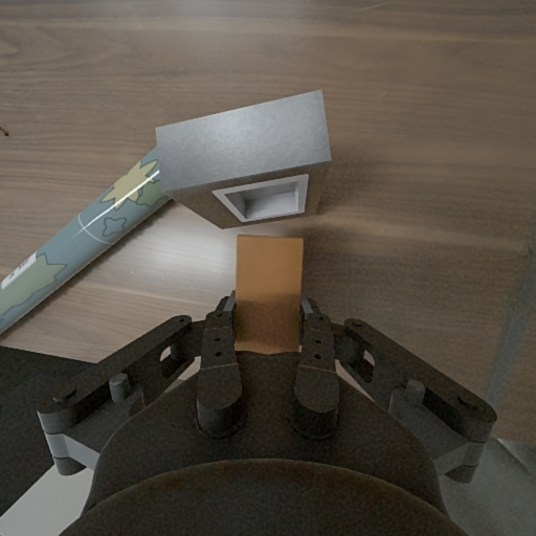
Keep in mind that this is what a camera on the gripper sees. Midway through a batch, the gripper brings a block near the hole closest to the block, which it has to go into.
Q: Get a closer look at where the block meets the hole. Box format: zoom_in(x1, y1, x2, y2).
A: zoom_in(120, 100, 420, 400)
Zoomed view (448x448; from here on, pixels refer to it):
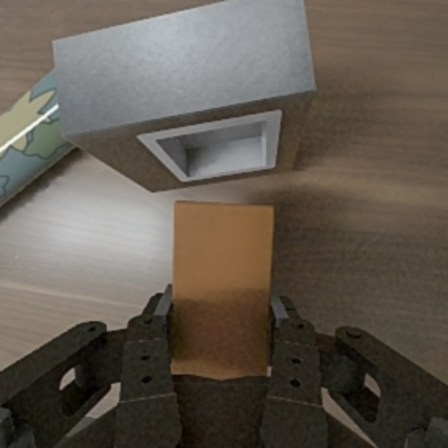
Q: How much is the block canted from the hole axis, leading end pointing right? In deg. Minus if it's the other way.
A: 10
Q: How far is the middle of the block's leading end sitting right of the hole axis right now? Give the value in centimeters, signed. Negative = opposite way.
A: -0.1
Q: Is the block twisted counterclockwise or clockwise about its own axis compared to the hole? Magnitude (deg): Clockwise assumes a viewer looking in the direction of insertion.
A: Clockwise, 8 degrees
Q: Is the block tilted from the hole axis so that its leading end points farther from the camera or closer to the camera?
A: Closer
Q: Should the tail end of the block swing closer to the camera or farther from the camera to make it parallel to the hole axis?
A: Closer
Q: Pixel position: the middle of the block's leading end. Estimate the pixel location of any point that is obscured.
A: (224, 206)
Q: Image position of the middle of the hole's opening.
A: (219, 154)
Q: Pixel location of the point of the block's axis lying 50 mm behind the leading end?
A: (217, 305)
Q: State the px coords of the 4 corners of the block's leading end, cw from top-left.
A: (173, 199), (275, 205), (259, 211), (187, 206)
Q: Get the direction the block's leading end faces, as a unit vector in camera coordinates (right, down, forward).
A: [0.06, -0.99, -0.08]
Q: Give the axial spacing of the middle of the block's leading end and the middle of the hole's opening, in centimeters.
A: 2.6 cm
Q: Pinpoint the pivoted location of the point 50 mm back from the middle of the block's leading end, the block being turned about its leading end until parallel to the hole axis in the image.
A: (236, 308)
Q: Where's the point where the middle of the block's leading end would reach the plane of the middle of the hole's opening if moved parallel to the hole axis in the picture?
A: (218, 155)
